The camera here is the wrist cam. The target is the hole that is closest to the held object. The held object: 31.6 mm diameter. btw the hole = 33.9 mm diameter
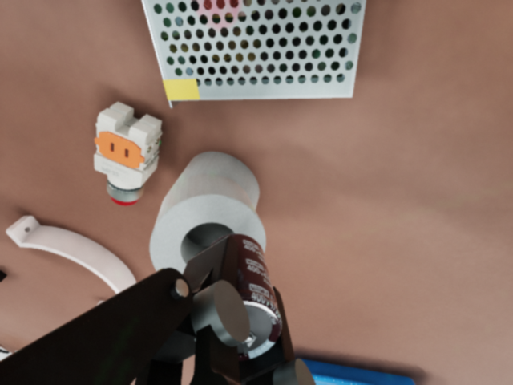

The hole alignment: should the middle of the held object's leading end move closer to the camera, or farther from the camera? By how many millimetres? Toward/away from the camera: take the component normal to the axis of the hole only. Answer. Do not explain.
farther, 2 mm
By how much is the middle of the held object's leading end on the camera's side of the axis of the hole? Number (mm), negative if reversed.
+2
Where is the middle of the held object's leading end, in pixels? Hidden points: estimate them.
(234, 258)
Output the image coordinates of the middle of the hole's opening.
(210, 248)
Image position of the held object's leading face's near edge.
(231, 232)
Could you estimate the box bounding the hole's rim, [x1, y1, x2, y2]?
[180, 222, 238, 272]
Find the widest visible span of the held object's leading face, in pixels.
59 px
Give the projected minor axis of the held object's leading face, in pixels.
50 px
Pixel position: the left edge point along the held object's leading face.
(204, 263)
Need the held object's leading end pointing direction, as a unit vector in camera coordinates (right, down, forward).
[-0.12, -0.35, 0.93]
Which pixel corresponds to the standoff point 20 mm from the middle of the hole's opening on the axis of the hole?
(212, 269)
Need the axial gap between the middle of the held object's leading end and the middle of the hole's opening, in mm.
17 mm
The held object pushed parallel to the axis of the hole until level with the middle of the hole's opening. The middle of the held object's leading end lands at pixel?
(230, 242)
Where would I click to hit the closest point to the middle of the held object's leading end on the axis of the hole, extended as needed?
(211, 265)
